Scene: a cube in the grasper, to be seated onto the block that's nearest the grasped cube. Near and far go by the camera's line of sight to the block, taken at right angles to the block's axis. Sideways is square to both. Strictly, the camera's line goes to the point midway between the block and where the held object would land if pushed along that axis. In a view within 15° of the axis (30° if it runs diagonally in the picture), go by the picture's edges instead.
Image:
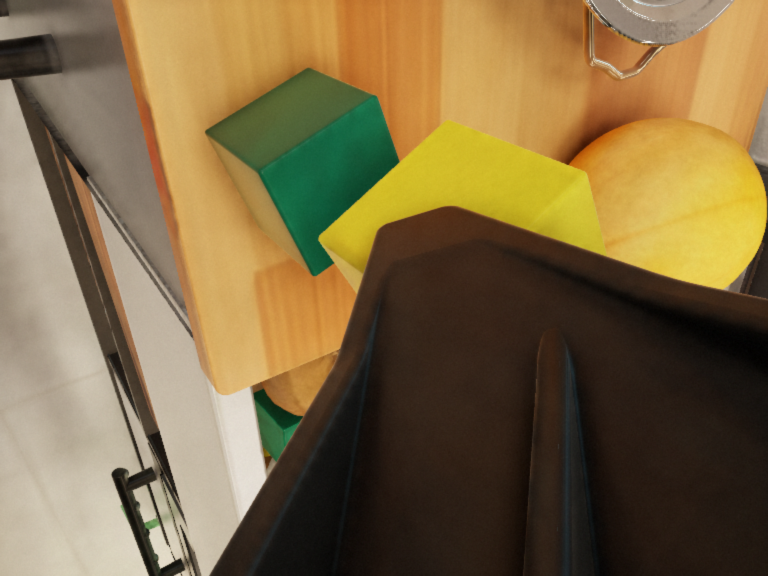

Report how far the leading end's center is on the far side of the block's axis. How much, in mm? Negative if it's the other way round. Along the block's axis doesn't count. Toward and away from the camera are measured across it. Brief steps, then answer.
Leading end at x=415, y=235, block at x=345, y=190
Gap along the axis ≈ 27.8 mm
Pushed straight on, it lands at x=335, y=184
Its miss has a component of 11.9 px toward the camera
Scale that way ≈ 3.9 px/mm
Offset = 11.9 / 3.9 = 3.1 mm
=> -3.1
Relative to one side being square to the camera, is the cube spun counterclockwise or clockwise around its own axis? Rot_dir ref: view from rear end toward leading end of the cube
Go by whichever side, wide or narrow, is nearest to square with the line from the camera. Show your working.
Across its leading end, its midline runs from x=355, y=292 to x=473, y=180
Square to the camera, that would run from x=372, y=307 to x=460, y=162
So it's rolled about 22° clockwise
=> Clockwise
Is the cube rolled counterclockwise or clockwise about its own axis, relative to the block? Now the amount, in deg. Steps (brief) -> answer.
Across its leading end, its midline runs from x=355, y=292 to x=473, y=180
Matched to the block, that would run from x=350, y=284 to x=476, y=190
So it's rolled about 9° counterclockwise
=> Counterclockwise, 9 degrees
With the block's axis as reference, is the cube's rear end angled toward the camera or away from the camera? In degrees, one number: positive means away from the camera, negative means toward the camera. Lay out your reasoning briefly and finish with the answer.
If it were straight, the cube would be seen about 45° from end-on
It's seen about 46° from end-on
Its rear end leans 46 - 45 = 1° away from the camera, so its leading end points toward the camera
=> 1
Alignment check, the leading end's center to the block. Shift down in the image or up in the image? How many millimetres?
Down, 0.1 mm
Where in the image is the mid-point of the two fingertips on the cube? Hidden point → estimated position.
x=458, y=288
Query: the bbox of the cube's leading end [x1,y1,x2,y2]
[314, 116, 496, 339]
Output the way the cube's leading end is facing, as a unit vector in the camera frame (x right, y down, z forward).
[-0.58, -0.43, 0.69]
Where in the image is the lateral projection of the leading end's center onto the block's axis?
x=425, y=242
